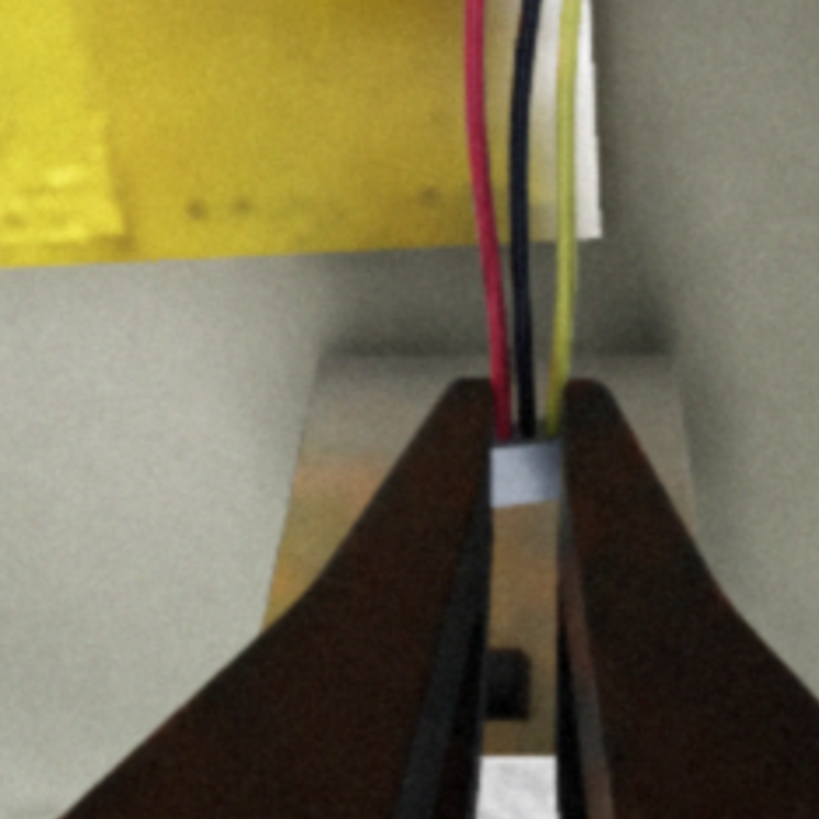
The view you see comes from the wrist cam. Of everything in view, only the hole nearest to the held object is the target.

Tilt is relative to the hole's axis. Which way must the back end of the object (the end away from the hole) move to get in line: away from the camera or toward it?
Away from the camera
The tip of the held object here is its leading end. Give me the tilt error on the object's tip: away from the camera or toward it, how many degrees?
Away from the camera, 4.7°
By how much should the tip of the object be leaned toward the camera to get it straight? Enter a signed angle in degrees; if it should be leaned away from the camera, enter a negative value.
4.7°
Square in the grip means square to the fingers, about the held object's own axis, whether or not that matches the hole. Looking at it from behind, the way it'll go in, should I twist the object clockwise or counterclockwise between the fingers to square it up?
clockwise
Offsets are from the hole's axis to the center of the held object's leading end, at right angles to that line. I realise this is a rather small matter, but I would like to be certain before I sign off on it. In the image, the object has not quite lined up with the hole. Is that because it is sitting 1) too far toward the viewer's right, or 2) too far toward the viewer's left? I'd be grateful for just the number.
1
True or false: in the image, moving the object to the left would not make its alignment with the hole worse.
True
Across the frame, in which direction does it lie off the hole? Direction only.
right
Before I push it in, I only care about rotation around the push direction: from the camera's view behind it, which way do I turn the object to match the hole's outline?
Clockwise
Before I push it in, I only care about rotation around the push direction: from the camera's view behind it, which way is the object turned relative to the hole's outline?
Counterclockwise
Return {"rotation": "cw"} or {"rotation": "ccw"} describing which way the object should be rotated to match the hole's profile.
{"rotation": "cw"}
